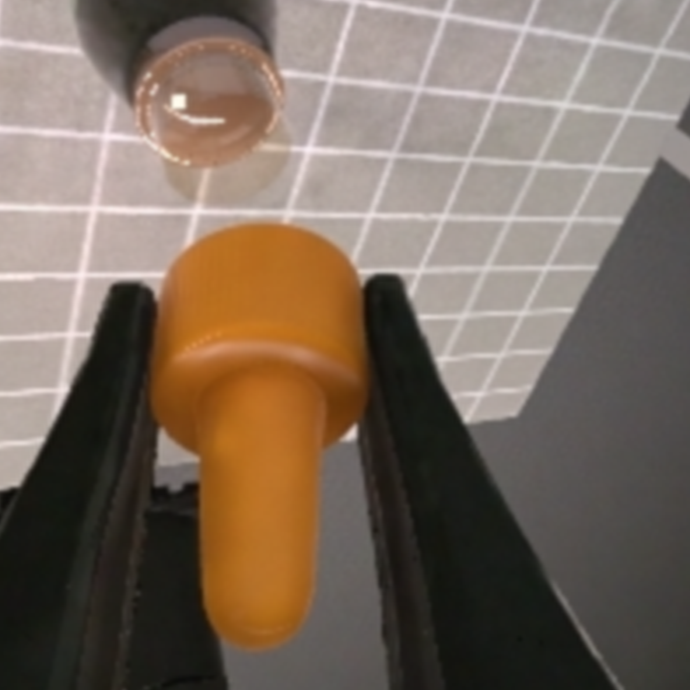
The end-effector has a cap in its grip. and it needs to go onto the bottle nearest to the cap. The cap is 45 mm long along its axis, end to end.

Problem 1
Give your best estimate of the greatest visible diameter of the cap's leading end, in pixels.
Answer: 201
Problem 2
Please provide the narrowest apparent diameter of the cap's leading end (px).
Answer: 145
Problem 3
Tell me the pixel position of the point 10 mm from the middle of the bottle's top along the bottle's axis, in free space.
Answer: (223, 139)
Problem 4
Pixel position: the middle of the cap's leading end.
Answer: (262, 297)
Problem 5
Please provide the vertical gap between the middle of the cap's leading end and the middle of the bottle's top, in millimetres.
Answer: 43.8
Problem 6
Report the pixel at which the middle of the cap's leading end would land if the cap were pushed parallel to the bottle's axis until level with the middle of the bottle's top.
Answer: (213, 144)
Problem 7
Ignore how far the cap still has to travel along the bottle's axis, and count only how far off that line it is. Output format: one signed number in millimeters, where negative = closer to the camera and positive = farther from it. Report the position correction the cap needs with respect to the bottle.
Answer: -7.4
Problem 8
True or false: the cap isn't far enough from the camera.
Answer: False
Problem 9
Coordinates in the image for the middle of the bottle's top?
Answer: (214, 112)
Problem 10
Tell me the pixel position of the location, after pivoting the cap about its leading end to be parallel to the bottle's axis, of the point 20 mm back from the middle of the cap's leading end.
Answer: (297, 408)
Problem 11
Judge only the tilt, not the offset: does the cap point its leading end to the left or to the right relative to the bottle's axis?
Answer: right
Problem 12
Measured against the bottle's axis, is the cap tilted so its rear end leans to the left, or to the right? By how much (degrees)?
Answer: 14° left
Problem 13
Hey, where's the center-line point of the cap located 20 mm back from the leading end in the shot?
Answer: (260, 414)
